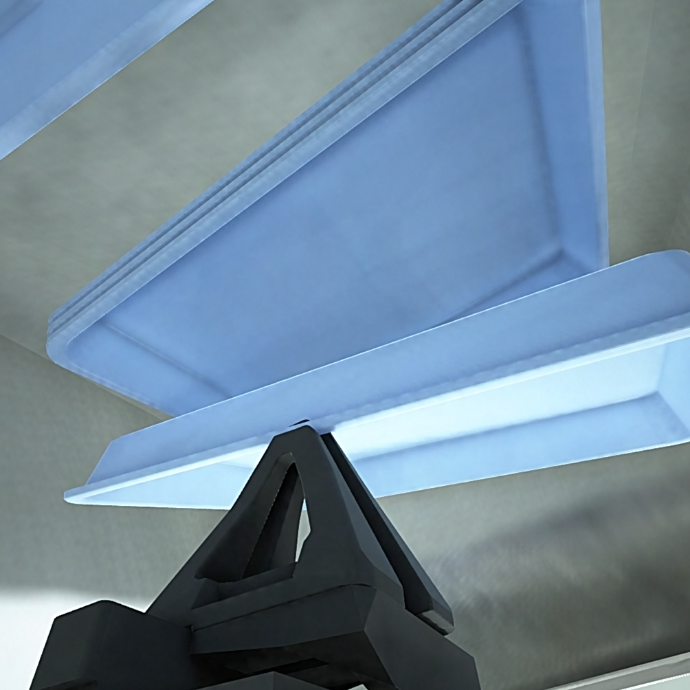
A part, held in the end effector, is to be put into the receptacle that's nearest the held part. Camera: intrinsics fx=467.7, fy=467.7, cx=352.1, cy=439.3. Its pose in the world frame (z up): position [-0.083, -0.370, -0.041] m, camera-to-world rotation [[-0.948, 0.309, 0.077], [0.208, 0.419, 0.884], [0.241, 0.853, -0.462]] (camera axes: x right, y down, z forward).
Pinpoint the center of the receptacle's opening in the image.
(357,316)
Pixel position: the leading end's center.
(392,413)
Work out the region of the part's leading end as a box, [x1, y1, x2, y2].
[104, 235, 688, 471]
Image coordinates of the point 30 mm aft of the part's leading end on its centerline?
(400,467)
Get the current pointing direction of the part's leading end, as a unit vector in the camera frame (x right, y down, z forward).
[-0.11, -0.96, 0.24]
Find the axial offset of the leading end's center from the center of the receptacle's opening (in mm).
65.7 mm
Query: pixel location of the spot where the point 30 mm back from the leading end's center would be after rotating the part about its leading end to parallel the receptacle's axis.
(408,461)
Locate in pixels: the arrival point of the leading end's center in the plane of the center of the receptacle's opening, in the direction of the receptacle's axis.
(362,324)
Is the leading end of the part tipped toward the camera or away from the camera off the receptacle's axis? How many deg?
Toward, 12°
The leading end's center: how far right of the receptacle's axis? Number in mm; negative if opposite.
1.1
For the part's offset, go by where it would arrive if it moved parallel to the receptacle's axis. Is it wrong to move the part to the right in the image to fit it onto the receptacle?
Yes
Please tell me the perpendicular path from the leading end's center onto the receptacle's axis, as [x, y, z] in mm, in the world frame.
[1.3, -8.4, 0.0]
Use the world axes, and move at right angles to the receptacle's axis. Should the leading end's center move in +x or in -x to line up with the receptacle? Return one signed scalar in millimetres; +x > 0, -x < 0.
1.3
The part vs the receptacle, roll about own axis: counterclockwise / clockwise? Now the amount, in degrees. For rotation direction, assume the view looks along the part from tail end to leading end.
Counterclockwise, 4°
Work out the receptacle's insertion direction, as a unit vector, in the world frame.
[0.00, 0.00, -1.00]
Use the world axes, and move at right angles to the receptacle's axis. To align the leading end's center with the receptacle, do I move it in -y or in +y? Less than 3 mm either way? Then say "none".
-y
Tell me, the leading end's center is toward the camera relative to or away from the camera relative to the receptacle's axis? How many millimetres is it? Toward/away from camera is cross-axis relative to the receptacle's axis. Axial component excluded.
Away, 8.4 mm
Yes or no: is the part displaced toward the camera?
No
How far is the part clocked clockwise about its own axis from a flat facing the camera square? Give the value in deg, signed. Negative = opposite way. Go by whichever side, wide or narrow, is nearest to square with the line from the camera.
-23
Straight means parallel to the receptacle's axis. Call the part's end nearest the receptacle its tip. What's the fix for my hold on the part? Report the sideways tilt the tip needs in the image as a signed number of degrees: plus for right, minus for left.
-10°
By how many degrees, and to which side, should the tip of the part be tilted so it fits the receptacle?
10° to the left
